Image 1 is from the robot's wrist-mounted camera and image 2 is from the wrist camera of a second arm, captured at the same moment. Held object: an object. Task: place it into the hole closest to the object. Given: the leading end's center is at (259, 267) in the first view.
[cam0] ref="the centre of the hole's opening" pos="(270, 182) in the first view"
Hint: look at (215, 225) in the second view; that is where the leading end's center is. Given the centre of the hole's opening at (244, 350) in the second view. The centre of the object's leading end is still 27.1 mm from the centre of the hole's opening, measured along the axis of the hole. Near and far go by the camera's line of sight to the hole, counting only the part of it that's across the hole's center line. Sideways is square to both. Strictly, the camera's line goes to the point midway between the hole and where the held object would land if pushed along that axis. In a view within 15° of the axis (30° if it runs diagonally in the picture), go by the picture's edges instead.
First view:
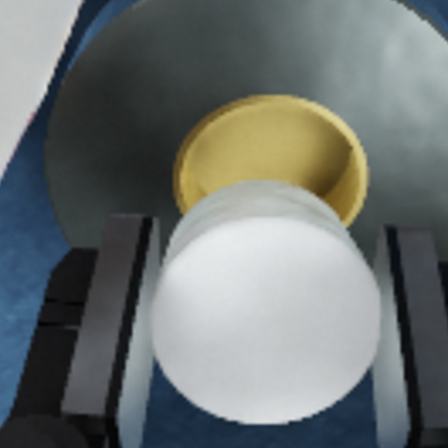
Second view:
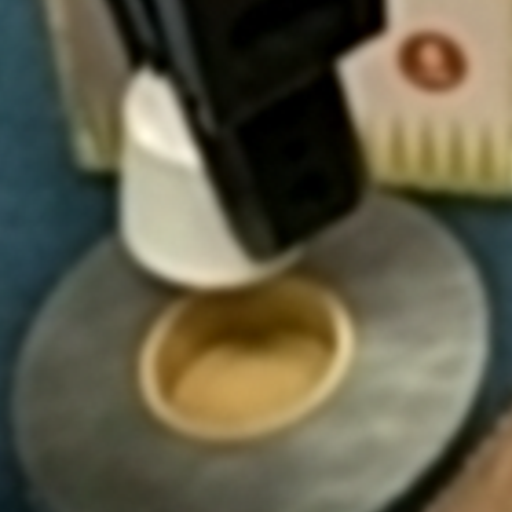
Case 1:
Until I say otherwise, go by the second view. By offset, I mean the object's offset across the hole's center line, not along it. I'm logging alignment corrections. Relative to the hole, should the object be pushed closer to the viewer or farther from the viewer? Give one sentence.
It should be pushed closer to the viewer.
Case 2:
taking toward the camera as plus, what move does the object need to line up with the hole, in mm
+2.4 mm
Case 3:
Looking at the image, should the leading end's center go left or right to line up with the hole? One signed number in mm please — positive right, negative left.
0.7
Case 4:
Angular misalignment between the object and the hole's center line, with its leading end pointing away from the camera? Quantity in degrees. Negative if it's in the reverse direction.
-3
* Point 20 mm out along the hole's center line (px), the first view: (273, 242)
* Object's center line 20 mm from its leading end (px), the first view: (266, 318)
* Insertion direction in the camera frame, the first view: [0.01, -0.37, 0.93]
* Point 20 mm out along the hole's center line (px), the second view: (227, 266)
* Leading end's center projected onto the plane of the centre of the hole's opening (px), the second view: (239, 341)
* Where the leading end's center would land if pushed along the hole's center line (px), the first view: (257, 182)
